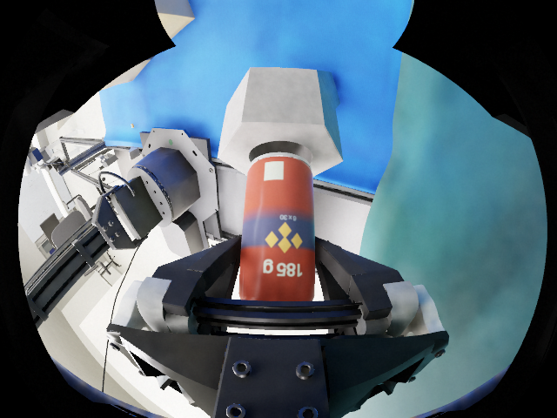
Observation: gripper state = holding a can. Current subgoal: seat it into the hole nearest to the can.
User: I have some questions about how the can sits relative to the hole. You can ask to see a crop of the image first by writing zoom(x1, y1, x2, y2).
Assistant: zoom(100, 70, 380, 350)
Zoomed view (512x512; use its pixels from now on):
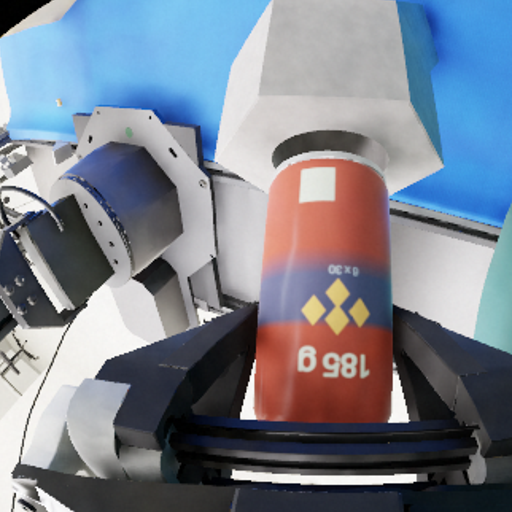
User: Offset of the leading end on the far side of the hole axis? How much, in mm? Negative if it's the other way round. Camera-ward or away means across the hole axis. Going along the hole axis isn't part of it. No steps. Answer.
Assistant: 0
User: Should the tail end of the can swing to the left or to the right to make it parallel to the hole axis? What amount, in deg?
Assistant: right, 1 deg
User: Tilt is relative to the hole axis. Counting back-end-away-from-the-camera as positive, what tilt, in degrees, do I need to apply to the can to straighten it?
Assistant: 4 degrees
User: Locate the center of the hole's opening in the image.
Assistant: (330, 162)
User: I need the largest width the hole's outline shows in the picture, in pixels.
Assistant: 117 px
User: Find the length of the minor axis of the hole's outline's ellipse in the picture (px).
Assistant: 57 px
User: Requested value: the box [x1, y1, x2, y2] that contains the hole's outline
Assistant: [271, 130, 388, 187]
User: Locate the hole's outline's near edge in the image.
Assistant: (330, 129)
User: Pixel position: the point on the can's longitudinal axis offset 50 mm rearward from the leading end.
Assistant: (326, 291)
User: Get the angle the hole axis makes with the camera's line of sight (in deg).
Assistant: 61 deg
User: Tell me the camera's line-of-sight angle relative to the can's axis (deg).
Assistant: 60 deg
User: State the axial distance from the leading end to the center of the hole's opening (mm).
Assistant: 10 mm
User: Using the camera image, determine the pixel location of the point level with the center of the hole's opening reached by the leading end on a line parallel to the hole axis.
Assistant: (329, 162)
